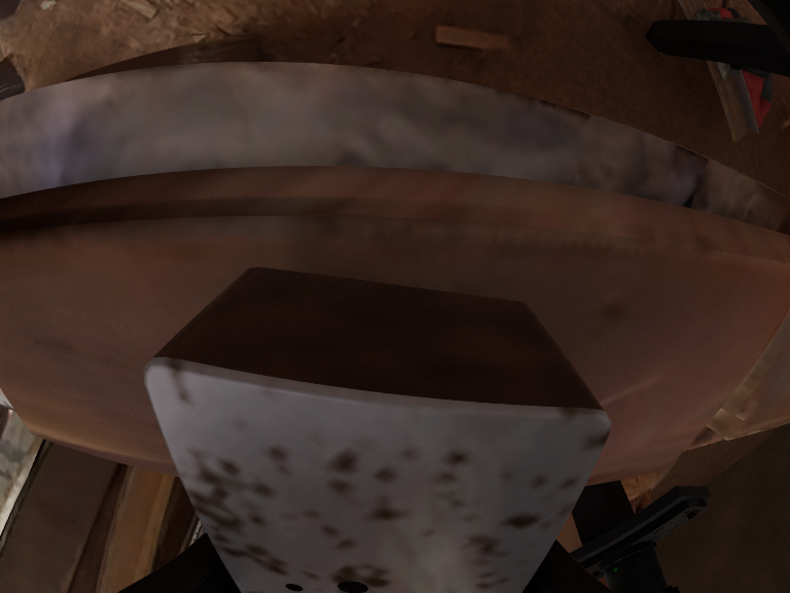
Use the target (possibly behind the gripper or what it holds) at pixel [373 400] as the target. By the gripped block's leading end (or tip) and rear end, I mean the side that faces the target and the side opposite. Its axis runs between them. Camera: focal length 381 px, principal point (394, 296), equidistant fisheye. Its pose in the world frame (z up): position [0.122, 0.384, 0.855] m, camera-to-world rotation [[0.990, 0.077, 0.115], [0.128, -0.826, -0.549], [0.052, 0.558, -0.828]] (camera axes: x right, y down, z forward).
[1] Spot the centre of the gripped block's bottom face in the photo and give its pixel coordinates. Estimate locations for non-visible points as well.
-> (382, 495)

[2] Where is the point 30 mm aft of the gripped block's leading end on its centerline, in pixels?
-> (379, 590)

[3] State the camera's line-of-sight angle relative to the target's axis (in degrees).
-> 50°

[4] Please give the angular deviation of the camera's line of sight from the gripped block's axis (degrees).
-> 52°

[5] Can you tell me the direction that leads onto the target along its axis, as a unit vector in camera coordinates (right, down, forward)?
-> [-0.05, -0.56, 0.83]

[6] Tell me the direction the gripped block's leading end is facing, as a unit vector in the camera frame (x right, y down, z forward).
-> [0.01, -0.37, 0.93]

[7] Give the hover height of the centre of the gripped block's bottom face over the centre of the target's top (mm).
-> 26 mm

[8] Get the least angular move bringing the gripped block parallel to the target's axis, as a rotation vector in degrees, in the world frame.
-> [12, 5, 0]

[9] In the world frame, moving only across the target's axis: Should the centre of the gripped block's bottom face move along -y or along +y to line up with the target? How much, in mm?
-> +y, 11 mm

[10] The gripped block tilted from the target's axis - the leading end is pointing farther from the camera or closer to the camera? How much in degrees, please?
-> farther, 12°

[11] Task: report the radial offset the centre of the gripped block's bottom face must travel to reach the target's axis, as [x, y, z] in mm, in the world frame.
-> [-3.1, 10.7, 0.0]

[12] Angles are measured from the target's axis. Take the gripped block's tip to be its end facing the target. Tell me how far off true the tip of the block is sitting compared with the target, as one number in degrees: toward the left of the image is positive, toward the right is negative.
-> -4°

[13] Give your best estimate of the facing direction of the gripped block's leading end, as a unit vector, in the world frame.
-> [0.08, -0.20, -0.98]

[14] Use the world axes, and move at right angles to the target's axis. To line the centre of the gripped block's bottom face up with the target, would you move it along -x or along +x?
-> -x

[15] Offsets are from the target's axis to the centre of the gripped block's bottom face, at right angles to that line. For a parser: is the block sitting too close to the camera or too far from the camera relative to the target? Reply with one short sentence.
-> It is too far from the camera.

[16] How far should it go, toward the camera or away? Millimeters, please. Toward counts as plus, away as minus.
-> +11 mm

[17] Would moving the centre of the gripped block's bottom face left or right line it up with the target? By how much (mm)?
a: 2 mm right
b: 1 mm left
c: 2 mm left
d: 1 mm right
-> c

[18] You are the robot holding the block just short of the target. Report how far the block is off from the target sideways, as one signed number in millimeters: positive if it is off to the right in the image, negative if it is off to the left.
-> +2 mm
